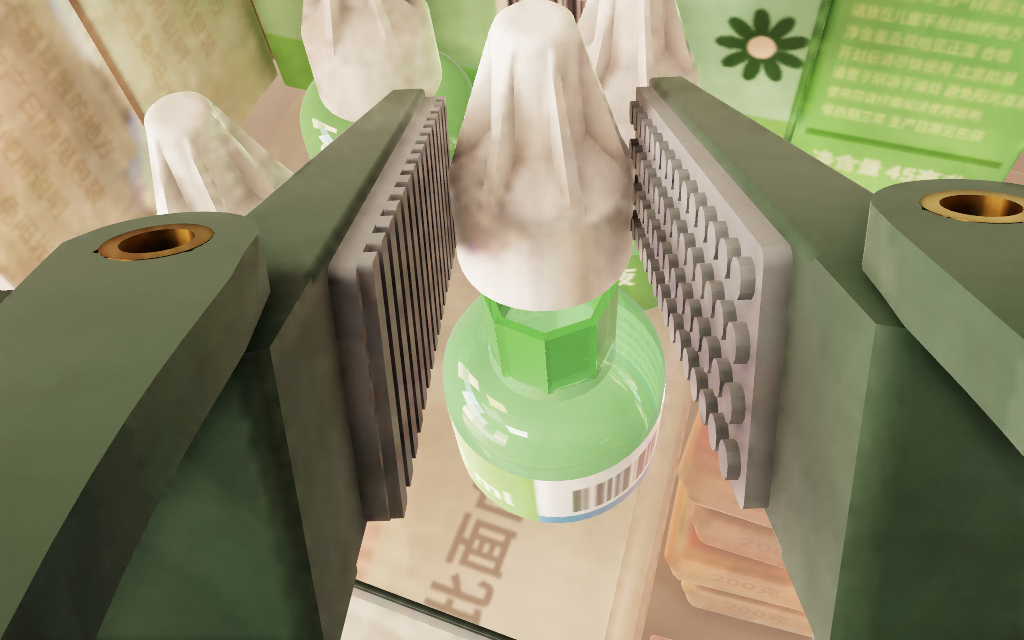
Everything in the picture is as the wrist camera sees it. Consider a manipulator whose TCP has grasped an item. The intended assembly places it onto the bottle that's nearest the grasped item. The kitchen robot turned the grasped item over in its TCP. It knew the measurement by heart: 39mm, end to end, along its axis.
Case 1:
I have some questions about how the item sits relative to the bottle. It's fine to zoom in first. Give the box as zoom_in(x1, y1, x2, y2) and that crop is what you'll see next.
zoom_in(330, 0, 790, 460)
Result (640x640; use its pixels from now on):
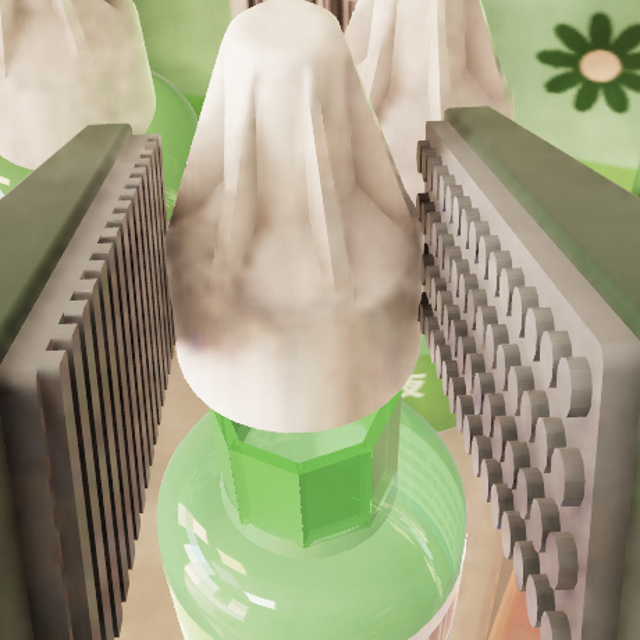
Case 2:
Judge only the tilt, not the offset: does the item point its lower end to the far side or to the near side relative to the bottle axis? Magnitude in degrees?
Near side, 5°
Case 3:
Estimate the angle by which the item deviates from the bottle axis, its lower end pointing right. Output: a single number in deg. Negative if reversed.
-1
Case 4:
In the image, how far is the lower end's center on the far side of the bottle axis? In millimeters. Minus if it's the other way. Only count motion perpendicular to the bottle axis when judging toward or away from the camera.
+5.4
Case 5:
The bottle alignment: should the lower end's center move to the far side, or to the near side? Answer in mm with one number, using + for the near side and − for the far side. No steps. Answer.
+5.4
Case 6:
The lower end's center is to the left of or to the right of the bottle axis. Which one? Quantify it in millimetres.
Left, 0.2 mm
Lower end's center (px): (298, 339)
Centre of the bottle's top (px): (303, 391)
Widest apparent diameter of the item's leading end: 243 px
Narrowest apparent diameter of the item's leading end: 177 px
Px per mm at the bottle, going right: 9.1
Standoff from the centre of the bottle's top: 2.4 mm
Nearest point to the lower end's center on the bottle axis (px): (302, 378)
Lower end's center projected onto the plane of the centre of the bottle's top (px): (298, 352)
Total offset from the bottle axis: 5.4 mm
